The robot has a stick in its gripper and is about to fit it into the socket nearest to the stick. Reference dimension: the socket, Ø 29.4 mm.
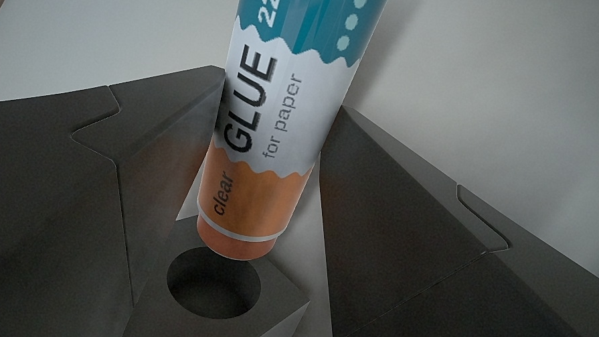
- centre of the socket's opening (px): (215,278)
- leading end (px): (235,233)
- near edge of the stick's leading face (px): (227,260)
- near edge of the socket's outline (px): (203,317)
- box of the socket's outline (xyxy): [166, 246, 261, 319]
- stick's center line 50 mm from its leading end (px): (284,84)
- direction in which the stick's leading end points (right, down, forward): [-0.29, 0.77, 0.56]
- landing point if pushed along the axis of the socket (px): (227,259)
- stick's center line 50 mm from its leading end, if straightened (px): (283,79)
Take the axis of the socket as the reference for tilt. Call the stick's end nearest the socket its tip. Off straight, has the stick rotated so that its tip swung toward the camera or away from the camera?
Away from the camera
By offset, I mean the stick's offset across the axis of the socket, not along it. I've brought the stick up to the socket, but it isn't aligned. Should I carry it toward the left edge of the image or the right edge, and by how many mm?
The left edge, 1.9 mm
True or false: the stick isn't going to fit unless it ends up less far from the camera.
True
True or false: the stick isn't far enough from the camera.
False
